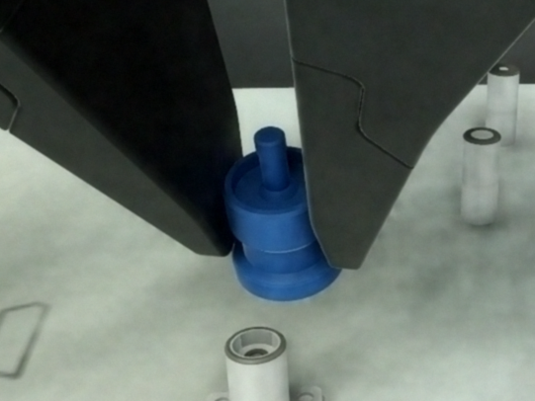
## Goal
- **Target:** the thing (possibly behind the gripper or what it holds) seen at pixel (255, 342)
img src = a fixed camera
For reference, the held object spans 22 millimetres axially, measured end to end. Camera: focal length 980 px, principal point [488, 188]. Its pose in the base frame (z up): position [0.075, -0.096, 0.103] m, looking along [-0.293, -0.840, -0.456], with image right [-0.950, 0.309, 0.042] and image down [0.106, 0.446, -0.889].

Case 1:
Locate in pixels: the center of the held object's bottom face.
[290, 262]
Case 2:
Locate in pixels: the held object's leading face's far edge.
[285, 224]
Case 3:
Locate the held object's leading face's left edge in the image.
[235, 269]
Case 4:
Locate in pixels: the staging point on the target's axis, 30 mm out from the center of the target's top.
[239, 148]
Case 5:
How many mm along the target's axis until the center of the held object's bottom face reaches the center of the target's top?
13.3 mm
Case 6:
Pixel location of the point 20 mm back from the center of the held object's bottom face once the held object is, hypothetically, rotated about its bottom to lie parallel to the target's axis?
[282, 124]
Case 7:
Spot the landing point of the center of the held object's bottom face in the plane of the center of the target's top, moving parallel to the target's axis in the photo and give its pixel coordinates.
[295, 343]
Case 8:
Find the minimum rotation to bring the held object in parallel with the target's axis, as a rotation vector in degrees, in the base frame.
[15, -6, 0]
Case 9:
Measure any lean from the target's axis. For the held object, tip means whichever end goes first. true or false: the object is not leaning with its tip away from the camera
false
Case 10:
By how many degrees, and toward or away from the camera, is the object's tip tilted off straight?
15 degrees, away from the camera.
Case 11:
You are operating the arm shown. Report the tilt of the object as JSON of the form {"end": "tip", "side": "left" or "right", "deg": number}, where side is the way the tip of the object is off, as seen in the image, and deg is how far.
{"end": "tip", "side": "right", "deg": 5}
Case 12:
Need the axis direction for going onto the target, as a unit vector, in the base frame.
[0.00, 0.00, -1.00]
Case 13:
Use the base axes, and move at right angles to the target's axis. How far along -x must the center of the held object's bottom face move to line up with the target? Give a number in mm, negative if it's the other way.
-5.3
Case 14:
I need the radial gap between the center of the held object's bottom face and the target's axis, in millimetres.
5.6 mm
